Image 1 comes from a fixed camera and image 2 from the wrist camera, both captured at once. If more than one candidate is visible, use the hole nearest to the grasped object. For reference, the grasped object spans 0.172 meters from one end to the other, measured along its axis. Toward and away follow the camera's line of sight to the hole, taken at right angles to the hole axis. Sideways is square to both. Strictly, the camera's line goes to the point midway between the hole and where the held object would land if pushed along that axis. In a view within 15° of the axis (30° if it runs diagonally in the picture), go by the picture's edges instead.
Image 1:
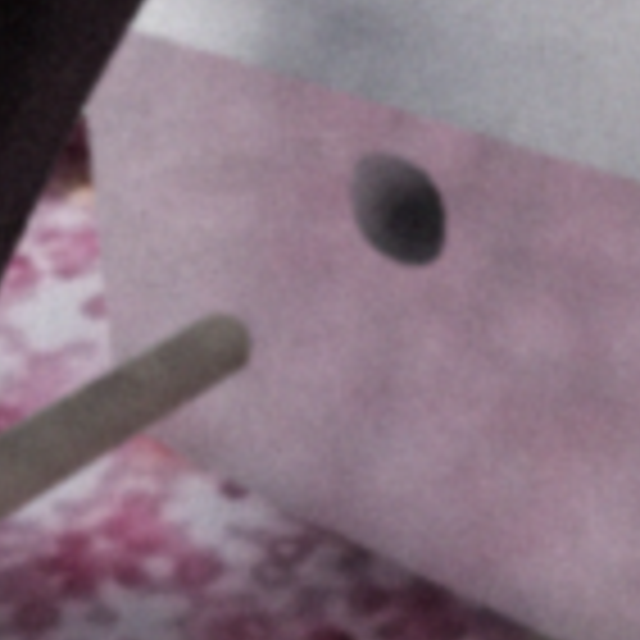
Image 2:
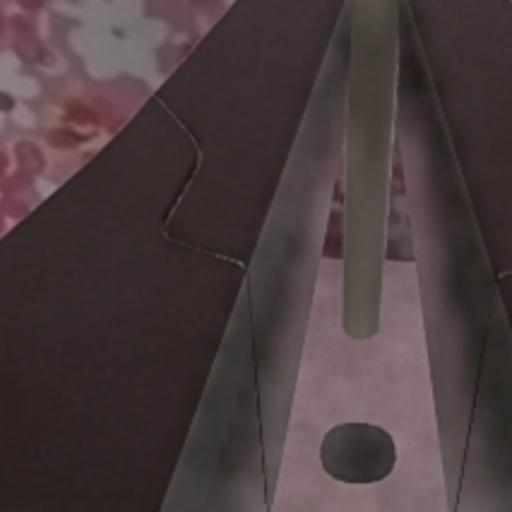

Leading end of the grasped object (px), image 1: (233, 336)
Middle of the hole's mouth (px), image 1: (397, 209)
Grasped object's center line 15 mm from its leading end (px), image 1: (83, 426)
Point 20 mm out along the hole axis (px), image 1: (219, 315)
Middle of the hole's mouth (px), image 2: (358, 452)
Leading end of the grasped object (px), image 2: (361, 328)
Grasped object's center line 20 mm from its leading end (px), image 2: (366, 194)
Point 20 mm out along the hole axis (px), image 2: (362, 335)
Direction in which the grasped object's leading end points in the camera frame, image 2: [-0.02, 0.82, 0.57]
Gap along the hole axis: 19.0 mm
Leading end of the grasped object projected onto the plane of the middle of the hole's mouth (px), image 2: (356, 438)
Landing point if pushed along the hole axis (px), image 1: (399, 235)
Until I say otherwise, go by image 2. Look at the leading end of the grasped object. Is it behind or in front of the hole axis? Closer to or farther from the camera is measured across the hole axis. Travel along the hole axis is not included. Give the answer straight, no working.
Behind
